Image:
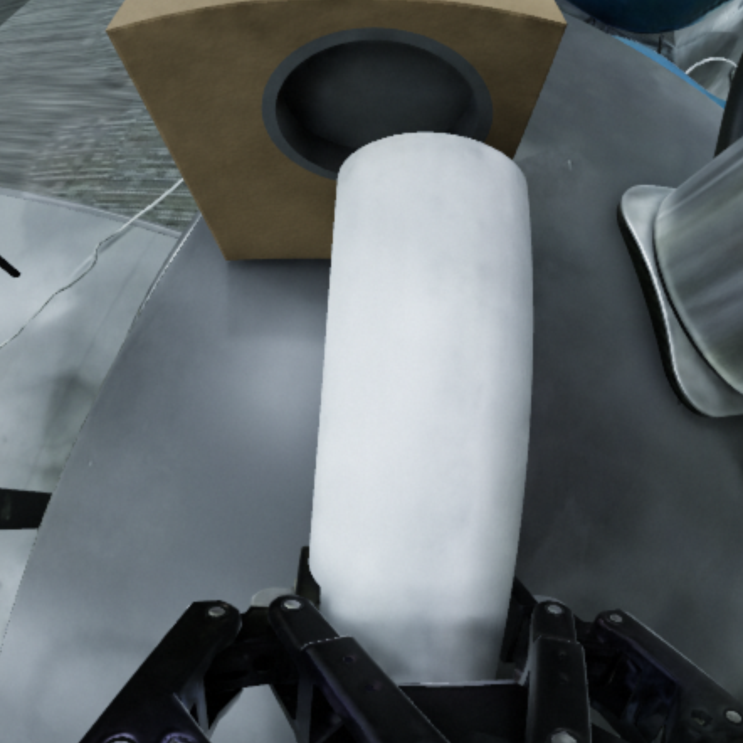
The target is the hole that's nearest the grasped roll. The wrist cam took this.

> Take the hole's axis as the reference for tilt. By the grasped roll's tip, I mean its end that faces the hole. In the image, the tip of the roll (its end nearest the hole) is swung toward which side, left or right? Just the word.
right

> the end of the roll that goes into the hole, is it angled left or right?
right

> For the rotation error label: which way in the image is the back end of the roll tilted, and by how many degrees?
Left, 2.5°

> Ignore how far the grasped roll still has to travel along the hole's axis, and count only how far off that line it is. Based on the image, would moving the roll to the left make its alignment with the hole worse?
No

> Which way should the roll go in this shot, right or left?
It should go left.

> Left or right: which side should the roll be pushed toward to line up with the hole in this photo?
left

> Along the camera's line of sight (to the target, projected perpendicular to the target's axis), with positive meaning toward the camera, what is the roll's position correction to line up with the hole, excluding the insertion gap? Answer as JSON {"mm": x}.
{"mm": 13.4}

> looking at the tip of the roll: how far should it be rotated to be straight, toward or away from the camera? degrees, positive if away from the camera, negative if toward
+7.5°

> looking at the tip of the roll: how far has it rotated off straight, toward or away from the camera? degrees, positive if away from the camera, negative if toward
-7.5°
